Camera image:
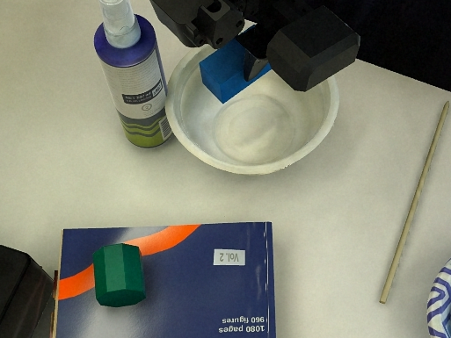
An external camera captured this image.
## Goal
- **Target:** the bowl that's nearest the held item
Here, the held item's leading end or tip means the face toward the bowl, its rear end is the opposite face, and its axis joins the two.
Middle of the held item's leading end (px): [239, 74]
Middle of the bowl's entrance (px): [251, 97]
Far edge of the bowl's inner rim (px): [246, 34]
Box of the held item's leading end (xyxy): [202, 45, 276, 104]
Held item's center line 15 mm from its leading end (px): [238, 64]
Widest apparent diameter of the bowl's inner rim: 155 px
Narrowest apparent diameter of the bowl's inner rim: 130 px
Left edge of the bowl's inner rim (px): [173, 102]
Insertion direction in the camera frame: [0.06, 0.39, 0.92]
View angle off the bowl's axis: 34.2 degrees
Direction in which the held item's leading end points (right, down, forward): [0.07, 0.37, 0.92]
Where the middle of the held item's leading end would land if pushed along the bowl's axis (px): [240, 90]
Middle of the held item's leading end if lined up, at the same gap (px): [250, 80]
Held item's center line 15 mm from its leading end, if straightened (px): [238, 64]

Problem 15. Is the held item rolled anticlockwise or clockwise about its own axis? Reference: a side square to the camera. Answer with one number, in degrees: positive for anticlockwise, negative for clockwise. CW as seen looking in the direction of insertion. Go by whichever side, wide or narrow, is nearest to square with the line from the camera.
+33.7

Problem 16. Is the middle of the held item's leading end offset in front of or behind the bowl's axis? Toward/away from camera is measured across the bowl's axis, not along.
Behind

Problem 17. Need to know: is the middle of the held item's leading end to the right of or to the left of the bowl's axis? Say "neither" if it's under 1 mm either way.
Left

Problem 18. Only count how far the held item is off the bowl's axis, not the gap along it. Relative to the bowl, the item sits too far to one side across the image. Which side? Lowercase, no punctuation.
left

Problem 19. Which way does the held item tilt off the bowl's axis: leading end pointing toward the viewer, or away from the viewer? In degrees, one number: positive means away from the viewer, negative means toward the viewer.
+0.6

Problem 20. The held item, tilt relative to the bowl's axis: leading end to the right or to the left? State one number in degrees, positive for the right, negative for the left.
+0.9
